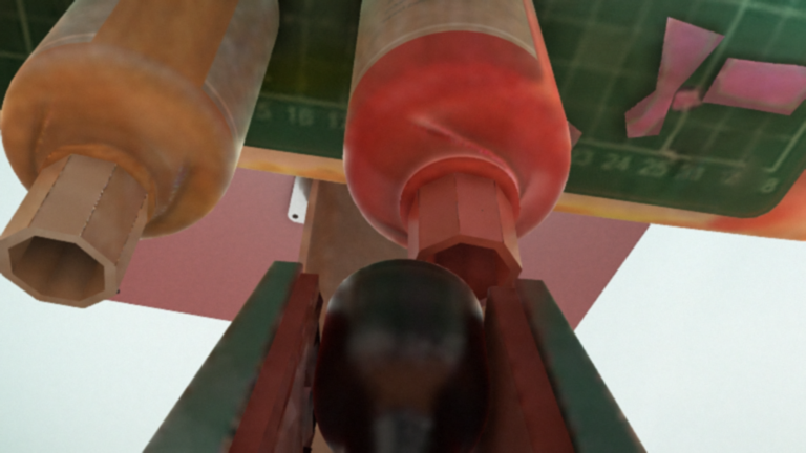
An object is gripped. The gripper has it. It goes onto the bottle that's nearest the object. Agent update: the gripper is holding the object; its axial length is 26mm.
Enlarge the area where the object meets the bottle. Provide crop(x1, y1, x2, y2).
crop(150, 33, 570, 453)
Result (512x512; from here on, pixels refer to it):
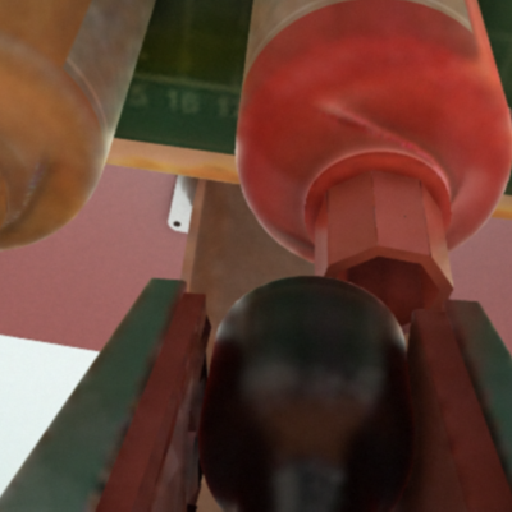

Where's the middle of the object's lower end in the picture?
(310,352)

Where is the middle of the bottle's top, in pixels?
(383,295)

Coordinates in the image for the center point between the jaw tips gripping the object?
(306,398)

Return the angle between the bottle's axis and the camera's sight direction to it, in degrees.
47 degrees

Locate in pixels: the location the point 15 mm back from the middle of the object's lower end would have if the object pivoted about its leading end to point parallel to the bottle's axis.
(308,488)

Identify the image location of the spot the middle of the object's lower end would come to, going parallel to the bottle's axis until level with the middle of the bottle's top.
(310,295)

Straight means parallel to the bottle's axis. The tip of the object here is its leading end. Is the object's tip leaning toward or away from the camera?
It's leaning away from the camera.

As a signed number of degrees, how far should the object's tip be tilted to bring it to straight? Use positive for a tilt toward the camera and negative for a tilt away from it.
+12°

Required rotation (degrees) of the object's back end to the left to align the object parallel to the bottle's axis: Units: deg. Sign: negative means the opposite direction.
0
